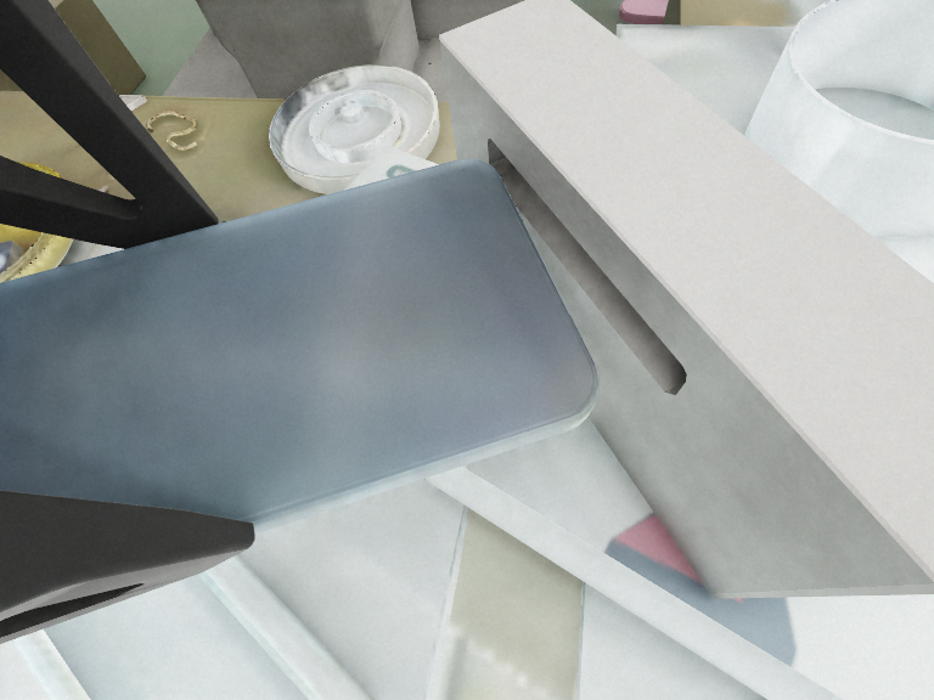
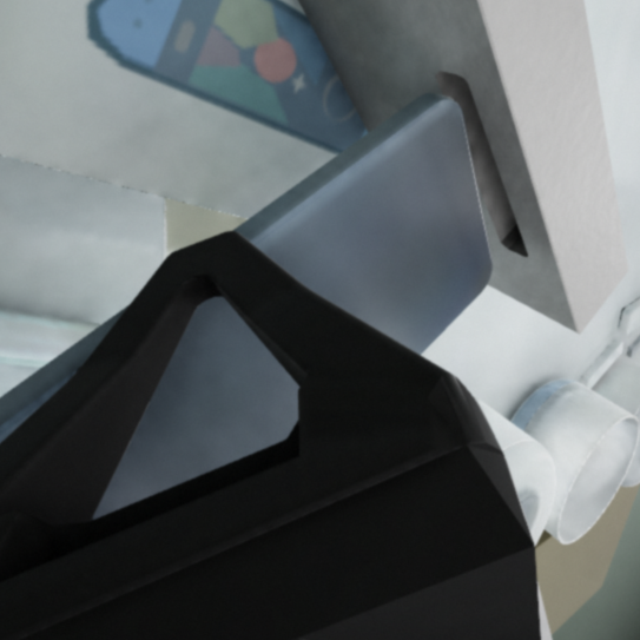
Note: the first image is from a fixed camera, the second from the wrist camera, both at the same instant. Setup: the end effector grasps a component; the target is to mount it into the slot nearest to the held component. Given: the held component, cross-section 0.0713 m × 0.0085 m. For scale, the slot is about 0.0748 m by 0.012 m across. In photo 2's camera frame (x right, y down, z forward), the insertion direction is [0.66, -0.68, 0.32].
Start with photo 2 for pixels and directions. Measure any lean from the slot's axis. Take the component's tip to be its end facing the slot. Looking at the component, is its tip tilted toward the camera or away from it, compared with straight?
away
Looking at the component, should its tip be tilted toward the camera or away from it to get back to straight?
toward
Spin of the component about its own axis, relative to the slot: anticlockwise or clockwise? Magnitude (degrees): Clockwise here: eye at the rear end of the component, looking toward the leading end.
1 degree clockwise
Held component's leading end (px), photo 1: (542, 266)
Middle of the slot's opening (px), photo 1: (568, 252)
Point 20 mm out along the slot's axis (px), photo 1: (488, 291)
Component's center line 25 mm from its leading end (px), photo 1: (432, 299)
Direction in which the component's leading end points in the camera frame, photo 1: [0.95, -0.29, 0.09]
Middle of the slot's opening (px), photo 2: (486, 175)
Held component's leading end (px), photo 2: (471, 190)
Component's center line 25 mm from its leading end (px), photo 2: (414, 240)
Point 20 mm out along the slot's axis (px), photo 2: (444, 221)
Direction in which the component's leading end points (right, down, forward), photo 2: [0.68, -0.58, 0.45]
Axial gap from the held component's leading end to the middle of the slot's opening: 7 mm
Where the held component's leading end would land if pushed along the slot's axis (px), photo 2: (485, 175)
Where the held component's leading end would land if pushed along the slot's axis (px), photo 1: (568, 253)
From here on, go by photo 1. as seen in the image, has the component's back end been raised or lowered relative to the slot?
it's been raised.
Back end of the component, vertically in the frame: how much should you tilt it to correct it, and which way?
9°, down
